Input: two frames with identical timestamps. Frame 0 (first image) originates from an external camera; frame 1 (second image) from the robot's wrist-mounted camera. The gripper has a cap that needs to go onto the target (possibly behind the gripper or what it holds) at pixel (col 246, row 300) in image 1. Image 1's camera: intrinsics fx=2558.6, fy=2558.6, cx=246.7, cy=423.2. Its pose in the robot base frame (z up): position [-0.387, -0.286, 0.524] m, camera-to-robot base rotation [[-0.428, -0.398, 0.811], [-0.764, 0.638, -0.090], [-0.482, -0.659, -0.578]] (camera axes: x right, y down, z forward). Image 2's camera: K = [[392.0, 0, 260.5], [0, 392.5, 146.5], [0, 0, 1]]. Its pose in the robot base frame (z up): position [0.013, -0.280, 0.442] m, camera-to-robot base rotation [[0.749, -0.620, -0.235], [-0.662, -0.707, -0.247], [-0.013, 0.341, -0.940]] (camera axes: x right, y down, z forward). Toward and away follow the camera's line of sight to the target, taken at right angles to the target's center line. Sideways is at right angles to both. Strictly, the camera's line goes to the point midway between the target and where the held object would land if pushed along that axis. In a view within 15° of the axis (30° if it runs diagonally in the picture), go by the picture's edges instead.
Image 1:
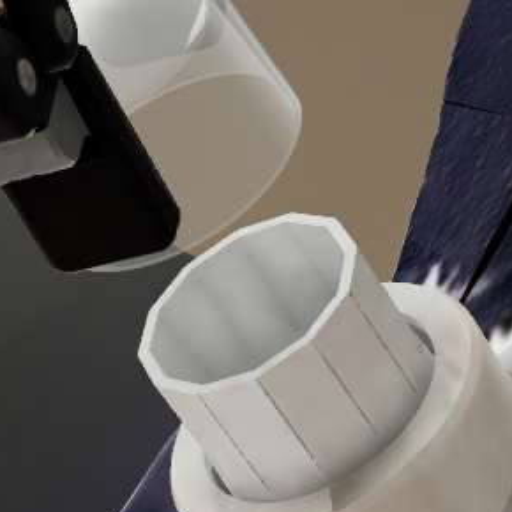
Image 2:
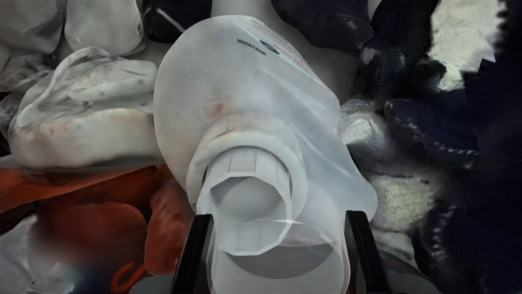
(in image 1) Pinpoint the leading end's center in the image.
(173, 169)
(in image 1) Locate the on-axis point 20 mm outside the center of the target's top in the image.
(184, 212)
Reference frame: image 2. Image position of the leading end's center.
(277, 229)
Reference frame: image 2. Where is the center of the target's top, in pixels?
(244, 215)
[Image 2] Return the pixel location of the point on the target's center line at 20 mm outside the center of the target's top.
(241, 243)
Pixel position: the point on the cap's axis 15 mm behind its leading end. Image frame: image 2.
(277, 256)
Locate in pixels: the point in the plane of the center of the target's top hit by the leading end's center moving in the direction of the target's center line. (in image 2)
(276, 203)
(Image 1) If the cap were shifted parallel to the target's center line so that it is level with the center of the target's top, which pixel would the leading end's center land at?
(232, 253)
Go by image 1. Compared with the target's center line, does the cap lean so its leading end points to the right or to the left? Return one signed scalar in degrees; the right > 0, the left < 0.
-1.2
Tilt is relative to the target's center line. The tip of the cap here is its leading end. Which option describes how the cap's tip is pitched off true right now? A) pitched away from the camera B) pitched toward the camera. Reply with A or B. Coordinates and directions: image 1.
A
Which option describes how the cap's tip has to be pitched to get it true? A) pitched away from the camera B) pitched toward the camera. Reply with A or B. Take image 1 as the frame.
B
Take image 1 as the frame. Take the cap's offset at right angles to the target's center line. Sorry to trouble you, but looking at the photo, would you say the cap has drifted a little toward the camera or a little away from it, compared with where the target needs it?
away
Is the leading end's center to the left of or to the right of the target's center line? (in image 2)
right
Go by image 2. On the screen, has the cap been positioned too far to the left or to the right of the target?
It has been positioned too far to the right.
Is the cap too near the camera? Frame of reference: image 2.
Yes
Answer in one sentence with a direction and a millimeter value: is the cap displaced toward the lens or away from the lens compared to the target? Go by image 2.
It is displaced 5.9 mm toward the lens.
